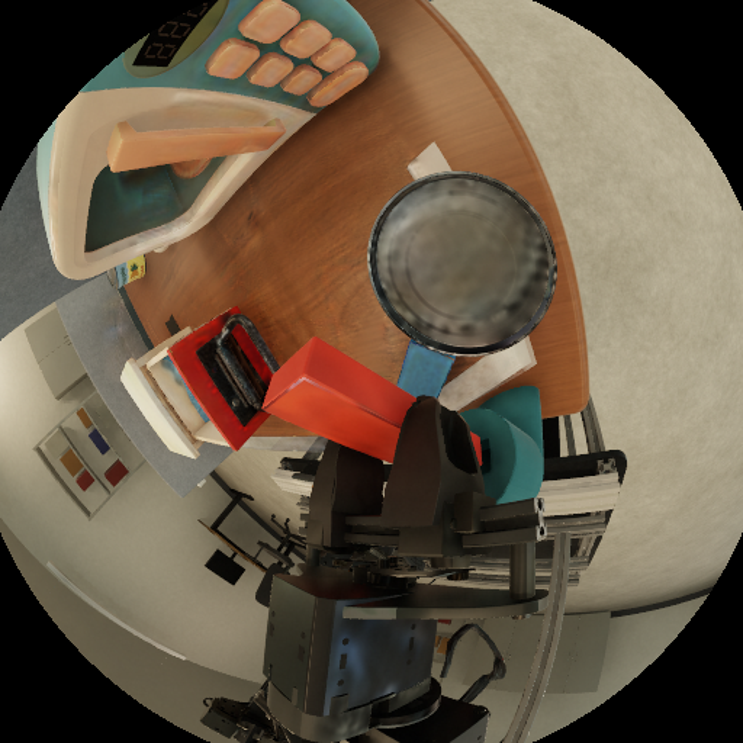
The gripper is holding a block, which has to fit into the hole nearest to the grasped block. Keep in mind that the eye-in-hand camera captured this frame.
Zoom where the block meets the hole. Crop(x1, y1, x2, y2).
crop(230, 270, 520, 560)
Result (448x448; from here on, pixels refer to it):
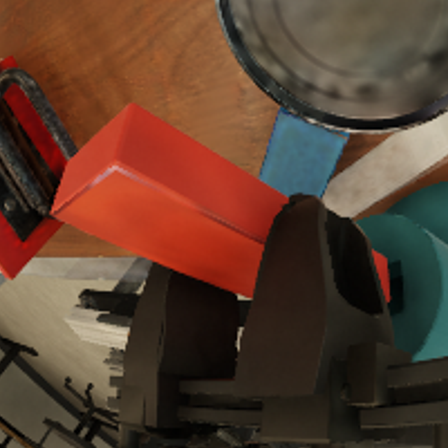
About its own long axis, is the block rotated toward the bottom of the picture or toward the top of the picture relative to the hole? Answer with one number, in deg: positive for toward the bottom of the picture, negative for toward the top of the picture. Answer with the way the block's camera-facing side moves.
-1
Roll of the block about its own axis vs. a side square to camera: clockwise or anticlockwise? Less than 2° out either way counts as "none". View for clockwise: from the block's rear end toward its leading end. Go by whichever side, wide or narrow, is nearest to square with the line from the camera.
anticlockwise
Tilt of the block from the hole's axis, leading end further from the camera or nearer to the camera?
further
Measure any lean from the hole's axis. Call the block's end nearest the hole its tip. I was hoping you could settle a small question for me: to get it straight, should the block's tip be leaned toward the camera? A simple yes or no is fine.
Yes
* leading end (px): [349, 291]
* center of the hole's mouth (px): [361, 297]
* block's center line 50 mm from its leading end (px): [231, 236]
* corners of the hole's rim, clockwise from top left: [325, 284], [401, 259], [404, 311], [324, 330]
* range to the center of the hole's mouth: 14.1 cm
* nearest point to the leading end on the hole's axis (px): [348, 292]
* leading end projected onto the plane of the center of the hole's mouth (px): [362, 296]
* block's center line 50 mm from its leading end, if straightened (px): [220, 236]
